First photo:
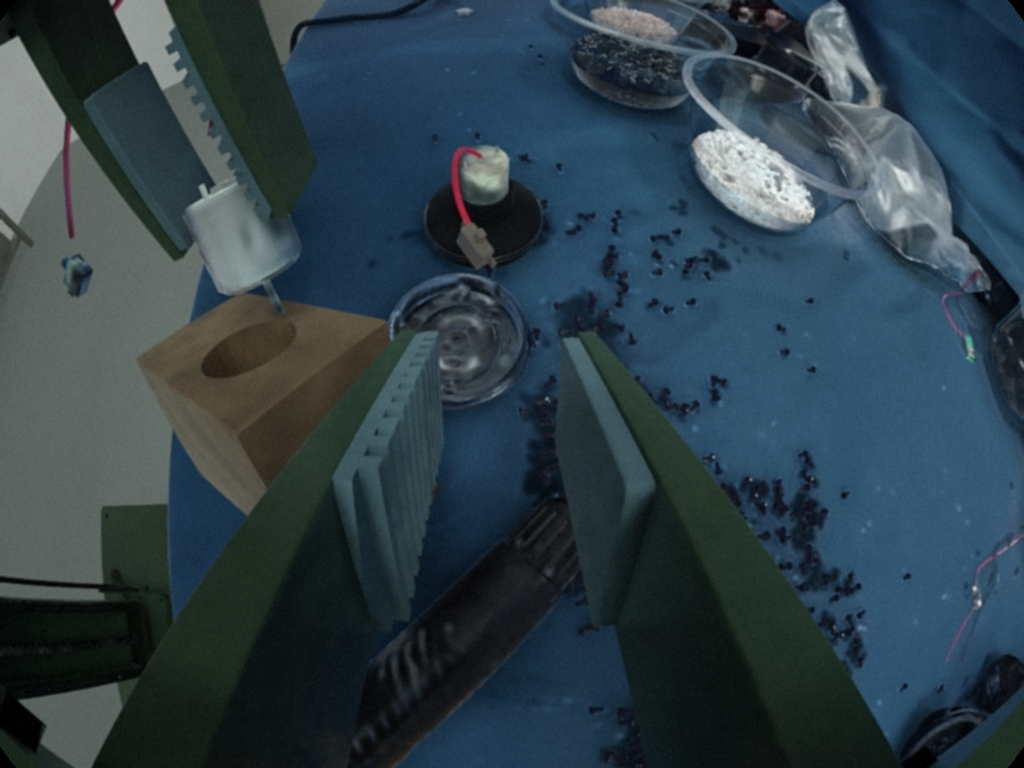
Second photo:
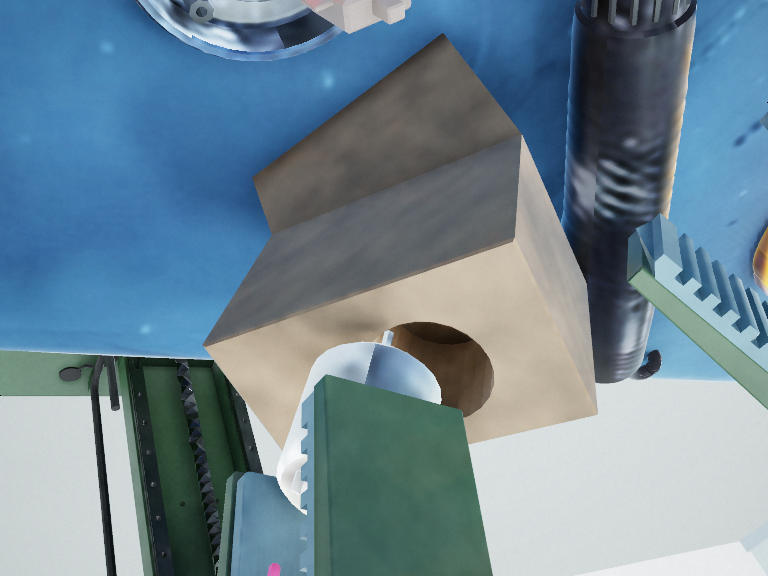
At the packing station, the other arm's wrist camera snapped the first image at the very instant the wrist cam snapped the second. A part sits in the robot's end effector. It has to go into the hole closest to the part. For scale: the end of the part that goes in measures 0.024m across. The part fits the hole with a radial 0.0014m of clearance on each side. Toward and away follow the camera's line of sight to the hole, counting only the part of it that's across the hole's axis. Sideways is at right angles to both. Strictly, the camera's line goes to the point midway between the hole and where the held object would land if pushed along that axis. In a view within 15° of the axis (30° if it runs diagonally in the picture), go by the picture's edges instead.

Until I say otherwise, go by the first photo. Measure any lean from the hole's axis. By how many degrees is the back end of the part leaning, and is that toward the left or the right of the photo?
8°, toward the left.
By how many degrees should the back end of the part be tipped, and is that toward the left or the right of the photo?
8°, toward the right.
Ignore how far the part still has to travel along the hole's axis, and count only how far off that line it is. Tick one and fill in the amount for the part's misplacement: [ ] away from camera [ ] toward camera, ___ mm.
Away from camera, 7.4 mm
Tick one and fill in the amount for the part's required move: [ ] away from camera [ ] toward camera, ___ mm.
Toward camera, 7.4 mm
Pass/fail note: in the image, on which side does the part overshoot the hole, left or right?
Right
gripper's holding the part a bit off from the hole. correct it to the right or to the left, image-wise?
to the left
